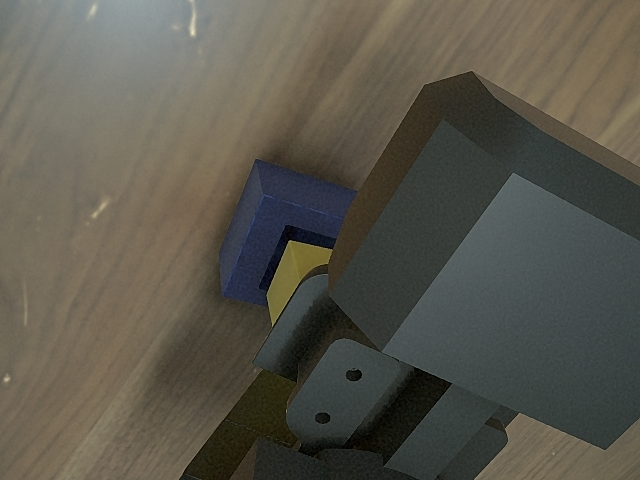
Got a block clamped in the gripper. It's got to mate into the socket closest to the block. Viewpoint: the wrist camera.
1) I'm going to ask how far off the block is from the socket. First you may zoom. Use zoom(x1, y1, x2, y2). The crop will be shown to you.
zoom(230, 180, 410, 360)
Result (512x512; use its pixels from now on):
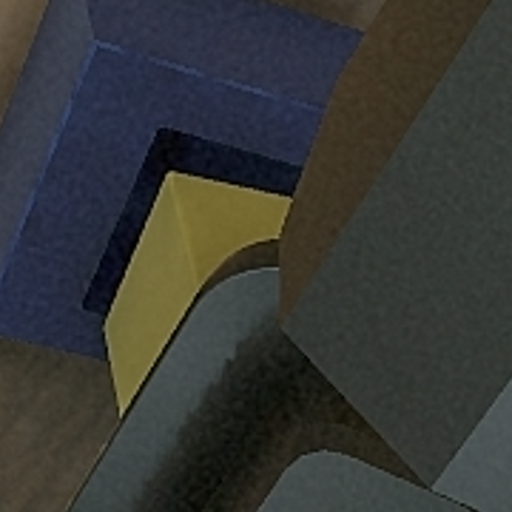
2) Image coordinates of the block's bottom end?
(225, 268)
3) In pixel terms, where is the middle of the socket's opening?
(221, 247)
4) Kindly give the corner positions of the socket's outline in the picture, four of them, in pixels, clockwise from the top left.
(159, 125), (364, 184), (277, 358), (79, 309)
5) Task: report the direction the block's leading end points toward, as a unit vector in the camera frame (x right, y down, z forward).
[-0.19, -0.55, 0.82]
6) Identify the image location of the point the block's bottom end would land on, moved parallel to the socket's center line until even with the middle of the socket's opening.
(220, 248)
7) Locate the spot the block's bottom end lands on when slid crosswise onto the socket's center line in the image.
(226, 267)
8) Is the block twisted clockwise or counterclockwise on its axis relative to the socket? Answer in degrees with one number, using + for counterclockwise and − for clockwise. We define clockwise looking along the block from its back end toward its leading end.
+2
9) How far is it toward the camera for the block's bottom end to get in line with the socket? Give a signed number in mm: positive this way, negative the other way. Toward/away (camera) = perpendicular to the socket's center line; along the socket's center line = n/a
+0.1
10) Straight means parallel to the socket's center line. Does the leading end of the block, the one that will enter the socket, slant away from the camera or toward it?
toward
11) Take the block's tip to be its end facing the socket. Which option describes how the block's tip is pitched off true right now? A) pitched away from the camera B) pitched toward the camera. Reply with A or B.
B
